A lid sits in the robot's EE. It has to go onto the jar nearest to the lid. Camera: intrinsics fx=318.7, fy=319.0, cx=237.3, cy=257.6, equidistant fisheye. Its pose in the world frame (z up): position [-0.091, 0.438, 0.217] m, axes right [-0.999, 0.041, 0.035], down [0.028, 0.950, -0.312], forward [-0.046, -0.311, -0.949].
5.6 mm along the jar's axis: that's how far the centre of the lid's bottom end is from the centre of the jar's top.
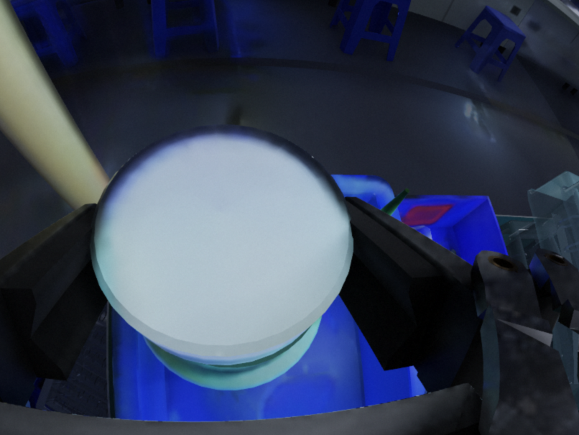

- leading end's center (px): [222, 249]
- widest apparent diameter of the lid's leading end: 221 px
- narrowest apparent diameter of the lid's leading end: 200 px
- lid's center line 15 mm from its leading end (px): [221, 222]
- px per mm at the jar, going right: 3.3
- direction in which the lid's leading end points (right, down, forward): [-0.03, 0.42, 0.91]
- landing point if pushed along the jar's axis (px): [222, 255]
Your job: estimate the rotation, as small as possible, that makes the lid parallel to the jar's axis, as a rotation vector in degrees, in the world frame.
[-7, 0, 0]
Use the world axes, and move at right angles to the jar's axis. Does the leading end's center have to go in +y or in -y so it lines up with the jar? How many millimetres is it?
+y, 3.8 mm
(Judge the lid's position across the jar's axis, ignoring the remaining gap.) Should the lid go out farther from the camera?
No
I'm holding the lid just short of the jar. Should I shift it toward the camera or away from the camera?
I should shift it toward the camera.
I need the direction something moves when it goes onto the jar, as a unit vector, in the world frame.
[0.00, 0.00, -1.00]
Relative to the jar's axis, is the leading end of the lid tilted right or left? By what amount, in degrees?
0°
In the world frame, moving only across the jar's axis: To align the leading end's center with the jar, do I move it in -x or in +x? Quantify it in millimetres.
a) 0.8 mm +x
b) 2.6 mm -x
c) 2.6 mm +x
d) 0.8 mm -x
b
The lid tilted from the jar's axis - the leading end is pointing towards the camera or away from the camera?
towards
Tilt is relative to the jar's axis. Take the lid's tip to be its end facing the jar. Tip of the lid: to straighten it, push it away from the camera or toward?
Away
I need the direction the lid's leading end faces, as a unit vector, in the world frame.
[0.00, 0.12, -0.99]
